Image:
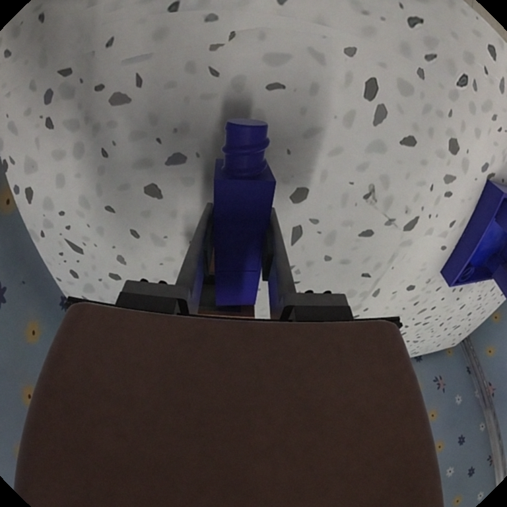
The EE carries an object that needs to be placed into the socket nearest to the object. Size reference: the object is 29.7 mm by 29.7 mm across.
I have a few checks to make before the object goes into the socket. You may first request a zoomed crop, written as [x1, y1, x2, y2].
[130, 170, 350, 390]
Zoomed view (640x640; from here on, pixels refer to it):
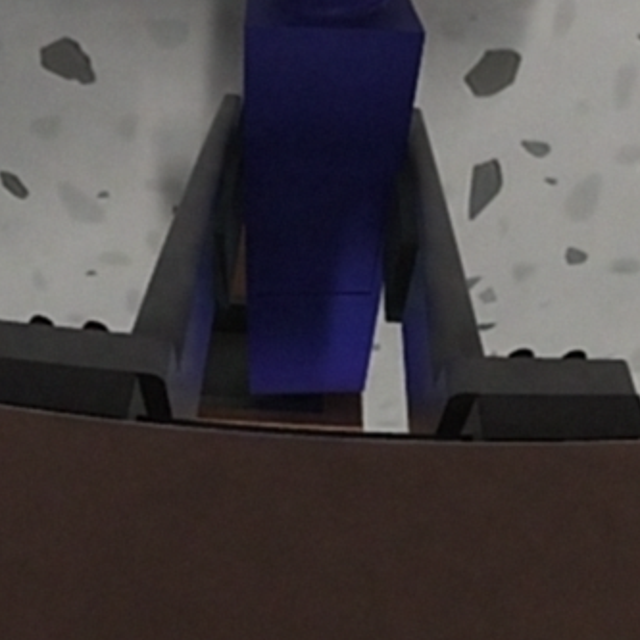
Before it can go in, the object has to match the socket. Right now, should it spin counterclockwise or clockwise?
clockwise
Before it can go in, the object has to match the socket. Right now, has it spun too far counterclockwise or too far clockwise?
counterclockwise
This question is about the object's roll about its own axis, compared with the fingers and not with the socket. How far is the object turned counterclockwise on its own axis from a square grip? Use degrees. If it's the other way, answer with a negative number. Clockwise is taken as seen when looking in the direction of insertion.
6
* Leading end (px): (304, 348)
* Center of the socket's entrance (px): (251, 349)
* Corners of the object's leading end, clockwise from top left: (249, 308), (352, 307), (364, 391), (250, 393)
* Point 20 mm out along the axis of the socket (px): (250, 300)
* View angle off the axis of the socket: 38 deg
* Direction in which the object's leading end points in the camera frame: [-0.10, 0.74, 0.67]
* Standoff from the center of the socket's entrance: 1.9 mm
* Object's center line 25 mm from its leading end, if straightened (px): (307, 285)
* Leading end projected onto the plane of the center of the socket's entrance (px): (304, 352)
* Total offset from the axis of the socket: 14.4 mm
